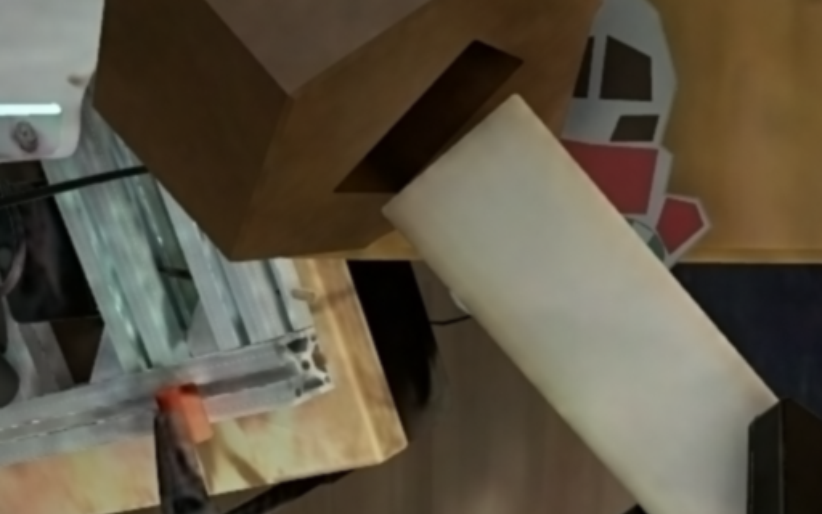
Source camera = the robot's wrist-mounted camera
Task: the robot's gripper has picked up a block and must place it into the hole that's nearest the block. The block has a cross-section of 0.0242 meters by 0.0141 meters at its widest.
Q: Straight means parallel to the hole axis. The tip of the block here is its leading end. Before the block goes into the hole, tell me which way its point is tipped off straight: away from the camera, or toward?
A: Toward

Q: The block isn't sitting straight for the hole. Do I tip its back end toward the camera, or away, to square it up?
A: Toward

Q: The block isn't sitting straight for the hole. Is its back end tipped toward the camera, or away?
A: Away
